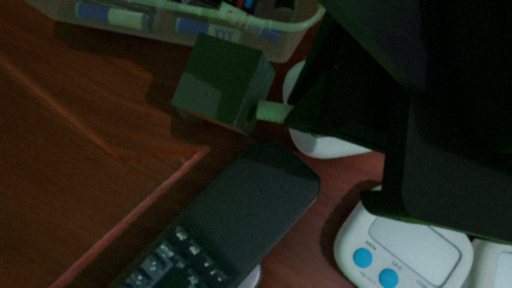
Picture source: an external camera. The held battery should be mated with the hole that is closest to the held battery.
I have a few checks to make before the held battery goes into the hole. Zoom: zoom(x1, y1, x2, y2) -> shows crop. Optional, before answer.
zoom(210, 50, 310, 150)
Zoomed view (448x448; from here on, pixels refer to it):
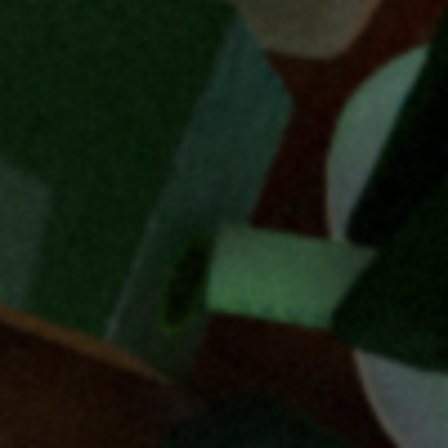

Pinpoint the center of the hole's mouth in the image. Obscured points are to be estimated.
(186, 284)

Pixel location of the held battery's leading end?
(211, 265)

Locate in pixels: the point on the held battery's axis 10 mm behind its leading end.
(293, 278)

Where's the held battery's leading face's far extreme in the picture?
(213, 268)

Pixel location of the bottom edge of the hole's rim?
(170, 329)

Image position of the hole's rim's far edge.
(200, 288)

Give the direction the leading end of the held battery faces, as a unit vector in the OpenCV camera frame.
[-0.98, -0.17, 0.06]

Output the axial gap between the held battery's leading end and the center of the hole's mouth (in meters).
0.0020 m

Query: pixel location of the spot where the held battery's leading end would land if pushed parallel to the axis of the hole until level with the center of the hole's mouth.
(196, 259)

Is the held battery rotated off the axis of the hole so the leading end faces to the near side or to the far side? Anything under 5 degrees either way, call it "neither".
Near side

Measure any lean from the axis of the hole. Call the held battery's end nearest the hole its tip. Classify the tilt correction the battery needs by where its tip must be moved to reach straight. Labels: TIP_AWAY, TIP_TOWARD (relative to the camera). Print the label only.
TIP_AWAY

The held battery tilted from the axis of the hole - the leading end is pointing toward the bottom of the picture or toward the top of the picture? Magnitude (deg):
Down, 10 degrees

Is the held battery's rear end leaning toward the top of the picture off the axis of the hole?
Yes

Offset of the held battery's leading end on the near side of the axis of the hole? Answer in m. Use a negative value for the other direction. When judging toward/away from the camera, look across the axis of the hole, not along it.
-0.0005

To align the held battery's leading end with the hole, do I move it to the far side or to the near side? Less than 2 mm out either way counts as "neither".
neither

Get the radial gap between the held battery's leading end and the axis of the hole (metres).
0.0032 m
